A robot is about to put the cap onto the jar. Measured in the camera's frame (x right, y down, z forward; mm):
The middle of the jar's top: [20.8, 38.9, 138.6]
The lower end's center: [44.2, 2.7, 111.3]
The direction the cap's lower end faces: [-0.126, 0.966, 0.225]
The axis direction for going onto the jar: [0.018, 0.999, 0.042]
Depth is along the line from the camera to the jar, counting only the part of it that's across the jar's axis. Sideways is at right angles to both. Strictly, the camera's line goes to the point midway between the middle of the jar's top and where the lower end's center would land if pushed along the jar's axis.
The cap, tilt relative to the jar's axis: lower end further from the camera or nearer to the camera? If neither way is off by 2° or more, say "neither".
further
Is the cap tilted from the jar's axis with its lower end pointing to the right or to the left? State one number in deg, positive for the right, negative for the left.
-11
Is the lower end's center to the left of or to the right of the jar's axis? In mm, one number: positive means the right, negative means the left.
+29.7
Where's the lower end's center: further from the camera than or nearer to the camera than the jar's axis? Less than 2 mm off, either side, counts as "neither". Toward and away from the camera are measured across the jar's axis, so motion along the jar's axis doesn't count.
nearer
